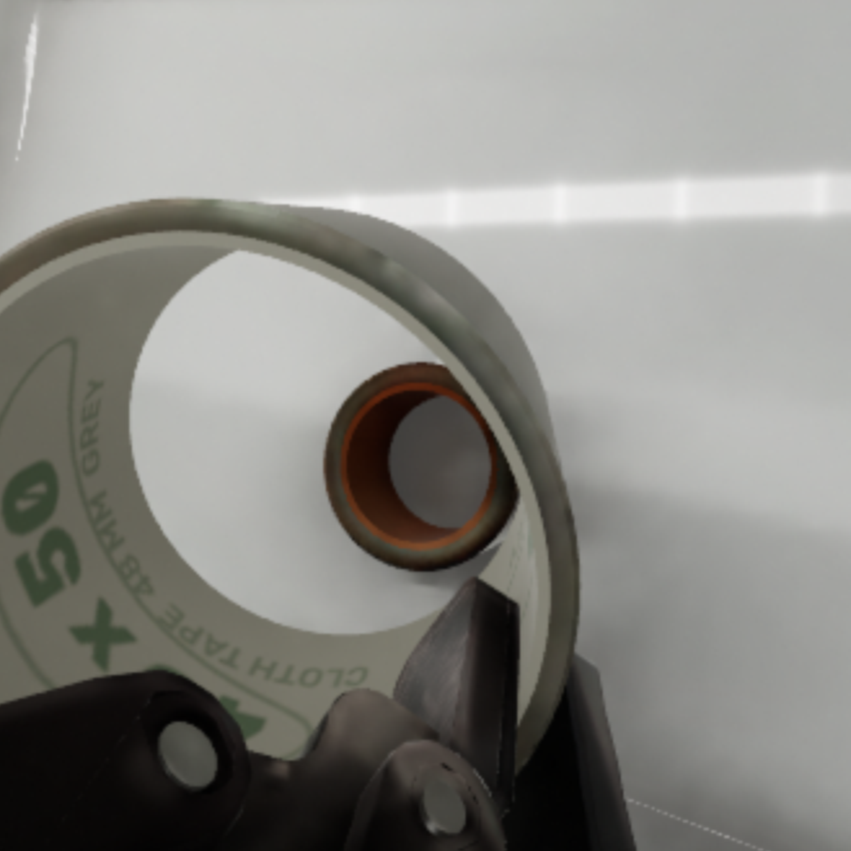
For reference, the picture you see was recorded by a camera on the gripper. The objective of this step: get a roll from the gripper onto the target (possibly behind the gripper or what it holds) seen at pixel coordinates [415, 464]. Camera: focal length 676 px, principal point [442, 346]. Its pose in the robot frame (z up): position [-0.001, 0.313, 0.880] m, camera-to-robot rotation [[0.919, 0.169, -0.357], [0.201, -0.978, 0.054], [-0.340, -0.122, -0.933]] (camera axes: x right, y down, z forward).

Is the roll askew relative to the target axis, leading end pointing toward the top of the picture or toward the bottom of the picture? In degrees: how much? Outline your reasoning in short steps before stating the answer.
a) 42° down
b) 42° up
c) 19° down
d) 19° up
Leading end at [322, 446]
30 mm back along its center line: [267, 514]
If it were straight, that would be at [218, 449]
The difference has a component of 68.0 px toward the bottom of the picture
At about 7.03 px/mm, that's 68.0 / 7.03 = 9.7 mm
Its back end leans asin(9.7 / 30) = 19° that way, so its leading end points toward the top of the picture
Final answer: d

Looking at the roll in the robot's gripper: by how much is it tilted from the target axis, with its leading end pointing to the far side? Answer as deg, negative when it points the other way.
13

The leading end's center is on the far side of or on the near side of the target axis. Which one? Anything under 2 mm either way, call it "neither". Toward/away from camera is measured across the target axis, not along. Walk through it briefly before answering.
Leading end at [322, 446], target at [415, 464]
Gap along the axis ≈ 31.5 mm
Pushed straight on, it lands at [391, 443]
Its miss has a component of 22.8 px to the far side
Scale that way ≈ 4.03 px/mm
Offset = 22.8 / 4.03 = 5.7 mm
Final answer: Far side

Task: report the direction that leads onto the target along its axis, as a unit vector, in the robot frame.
[0.00, 0.00, -1.00]

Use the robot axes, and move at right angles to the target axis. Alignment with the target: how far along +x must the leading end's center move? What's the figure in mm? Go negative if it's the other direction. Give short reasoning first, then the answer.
Move toward the bottom of the picture ≈ 4.9 mm, along [0.28, -0.96, 0.00]
Move to the far side ≈ -5.7 mm, along [-0.96, -0.28, 0.00]
x: 4.9 × 0.28 + -5.7 × -0.96 = 6.8 mm
Final answer: 6.8

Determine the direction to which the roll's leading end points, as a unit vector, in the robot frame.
[-0.29, 0.25, -0.92]

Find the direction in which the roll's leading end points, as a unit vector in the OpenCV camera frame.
[0.09, -0.18, 0.98]

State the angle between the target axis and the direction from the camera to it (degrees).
22

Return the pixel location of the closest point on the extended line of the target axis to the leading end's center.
[351, 471]
